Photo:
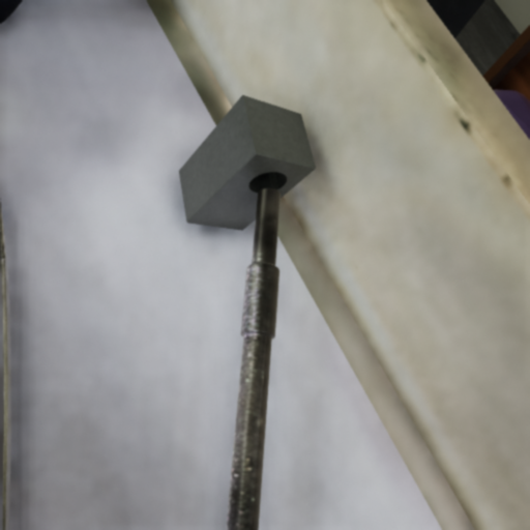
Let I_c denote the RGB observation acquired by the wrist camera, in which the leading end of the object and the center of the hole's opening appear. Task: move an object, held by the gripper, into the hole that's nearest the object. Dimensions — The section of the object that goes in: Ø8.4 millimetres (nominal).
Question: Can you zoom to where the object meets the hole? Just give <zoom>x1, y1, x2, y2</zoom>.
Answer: <zoom>210, 160, 330, 280</zoom>
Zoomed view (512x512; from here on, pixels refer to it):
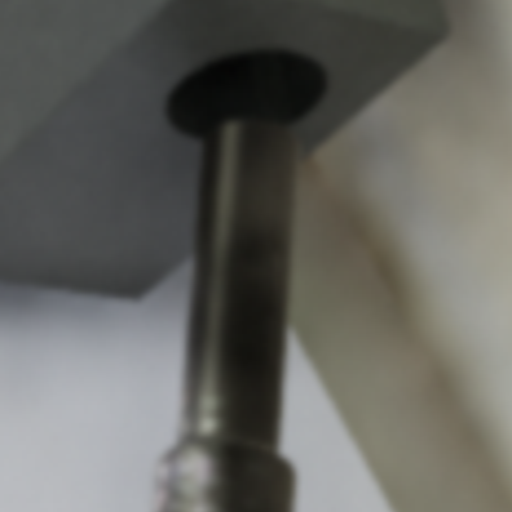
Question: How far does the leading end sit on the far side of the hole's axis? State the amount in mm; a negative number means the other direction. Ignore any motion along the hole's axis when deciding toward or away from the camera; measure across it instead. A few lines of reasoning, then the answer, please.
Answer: Leading end at (252, 143), hole at (246, 97)
Gap along the axis ≈ 3.0 mm
Pushed straight in, it lands at (245, 114)
Its miss has a component of 16.4 px further from the camera
Scale that way ≈ 5.98 px/mm
Offset = 16.4 / 5.98 = 2.7 mm
So: 2.7
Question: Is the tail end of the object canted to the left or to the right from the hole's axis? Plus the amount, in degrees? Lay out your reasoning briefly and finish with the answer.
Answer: Leading end at (252, 143)
30 mm back along its center line: (226, 469)
If it were straight, that would be at (325, 465)
The difference has a component of 97.4 px to the left
At about 12.4 px/mm, that's 97.4 / 12.4 = 7.9 mm
Its tail end leans asin(7.9 / 30) = 15° that way, so its leading end points to the right
So: Left, 15 degrees
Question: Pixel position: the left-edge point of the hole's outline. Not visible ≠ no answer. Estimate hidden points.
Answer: (165, 116)
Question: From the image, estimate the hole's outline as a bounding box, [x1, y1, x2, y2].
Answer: [165, 49, 327, 141]
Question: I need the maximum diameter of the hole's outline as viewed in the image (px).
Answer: 165 px
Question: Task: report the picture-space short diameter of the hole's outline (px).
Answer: 85 px
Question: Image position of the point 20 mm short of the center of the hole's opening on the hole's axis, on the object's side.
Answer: (294, 306)
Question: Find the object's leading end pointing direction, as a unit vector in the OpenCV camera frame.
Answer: [0.07, -0.92, 0.39]
